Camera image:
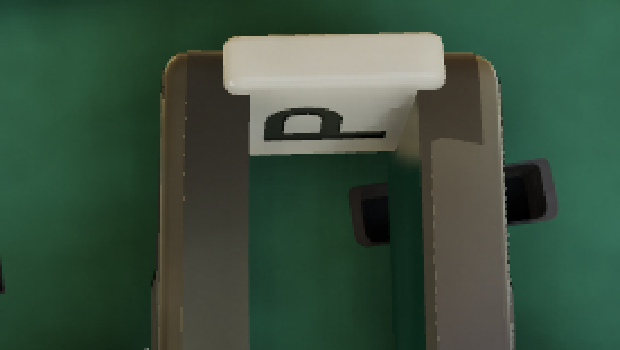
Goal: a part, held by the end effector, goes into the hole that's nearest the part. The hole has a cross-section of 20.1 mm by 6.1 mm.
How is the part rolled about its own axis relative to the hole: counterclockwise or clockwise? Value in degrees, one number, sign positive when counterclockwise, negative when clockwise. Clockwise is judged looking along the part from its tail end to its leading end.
-6
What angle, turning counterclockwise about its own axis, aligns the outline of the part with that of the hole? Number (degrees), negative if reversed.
6
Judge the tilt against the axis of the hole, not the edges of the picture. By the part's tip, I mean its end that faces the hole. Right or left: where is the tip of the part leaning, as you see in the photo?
left
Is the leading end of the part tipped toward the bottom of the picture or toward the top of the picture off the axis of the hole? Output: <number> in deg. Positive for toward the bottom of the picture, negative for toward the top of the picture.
10
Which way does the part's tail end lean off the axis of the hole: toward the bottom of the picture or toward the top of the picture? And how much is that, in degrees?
10° up
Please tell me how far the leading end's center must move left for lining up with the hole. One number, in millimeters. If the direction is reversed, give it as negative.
-15.0
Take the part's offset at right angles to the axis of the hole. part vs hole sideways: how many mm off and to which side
15.0 mm, left
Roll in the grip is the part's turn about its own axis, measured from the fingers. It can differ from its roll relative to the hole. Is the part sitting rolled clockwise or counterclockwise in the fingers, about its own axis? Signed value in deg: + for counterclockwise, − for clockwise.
2
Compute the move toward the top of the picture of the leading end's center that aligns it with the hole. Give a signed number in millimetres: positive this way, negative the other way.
-4.3
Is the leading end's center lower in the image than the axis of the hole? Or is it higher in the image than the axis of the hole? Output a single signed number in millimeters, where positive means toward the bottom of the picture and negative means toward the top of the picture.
-4.3
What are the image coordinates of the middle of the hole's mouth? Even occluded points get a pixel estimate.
[453, 202]
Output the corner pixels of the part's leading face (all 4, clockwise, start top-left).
[221, 111], [414, 106], [418, 153], [222, 158]
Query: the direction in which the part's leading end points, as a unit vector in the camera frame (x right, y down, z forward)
[-0.06, 0.36, 0.93]
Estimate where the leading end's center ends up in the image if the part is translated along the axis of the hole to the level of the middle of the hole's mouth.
[316, 163]
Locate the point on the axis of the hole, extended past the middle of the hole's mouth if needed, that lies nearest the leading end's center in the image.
[477, 177]
